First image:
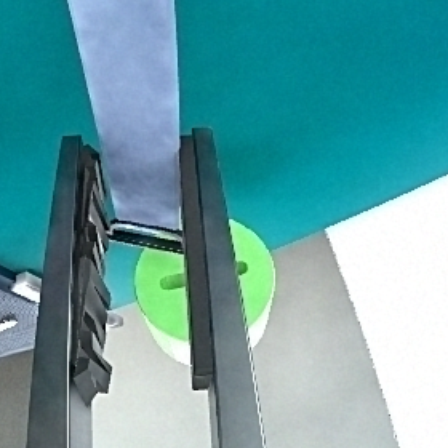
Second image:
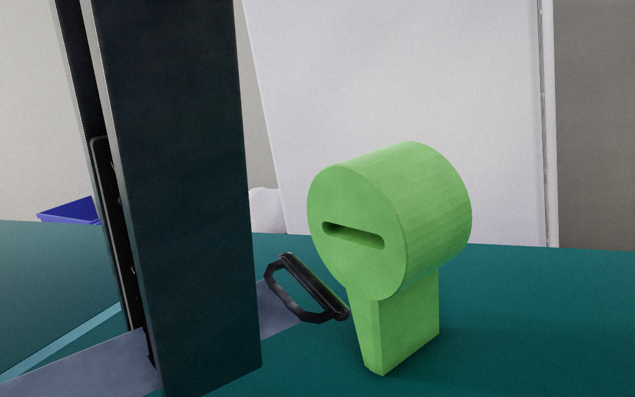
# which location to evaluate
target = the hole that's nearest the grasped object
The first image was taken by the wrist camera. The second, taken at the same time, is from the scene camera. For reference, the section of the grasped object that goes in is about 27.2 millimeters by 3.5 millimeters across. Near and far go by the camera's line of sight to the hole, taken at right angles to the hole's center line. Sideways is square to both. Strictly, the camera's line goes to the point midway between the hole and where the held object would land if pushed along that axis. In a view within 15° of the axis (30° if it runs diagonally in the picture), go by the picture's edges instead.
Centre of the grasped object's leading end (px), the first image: (148, 246)
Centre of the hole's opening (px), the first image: (203, 275)
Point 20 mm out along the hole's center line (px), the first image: (200, 247)
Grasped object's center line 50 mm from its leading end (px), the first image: (120, 126)
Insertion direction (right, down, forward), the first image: [0.11, 0.57, 0.81]
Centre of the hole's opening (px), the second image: (351, 234)
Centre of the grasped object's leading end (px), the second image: (319, 281)
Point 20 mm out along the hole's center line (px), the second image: (301, 258)
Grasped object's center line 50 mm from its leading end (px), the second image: (125, 375)
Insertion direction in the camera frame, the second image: [0.76, -0.30, 0.57]
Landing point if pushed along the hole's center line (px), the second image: (384, 246)
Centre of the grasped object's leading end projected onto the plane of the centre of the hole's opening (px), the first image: (159, 281)
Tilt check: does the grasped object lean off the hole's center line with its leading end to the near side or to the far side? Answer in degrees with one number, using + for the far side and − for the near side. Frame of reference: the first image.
1
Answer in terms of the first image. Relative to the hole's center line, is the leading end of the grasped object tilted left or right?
Left
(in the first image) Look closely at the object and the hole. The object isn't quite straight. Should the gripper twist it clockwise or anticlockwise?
anticlockwise
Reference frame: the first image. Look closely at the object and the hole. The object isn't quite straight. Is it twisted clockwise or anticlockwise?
clockwise
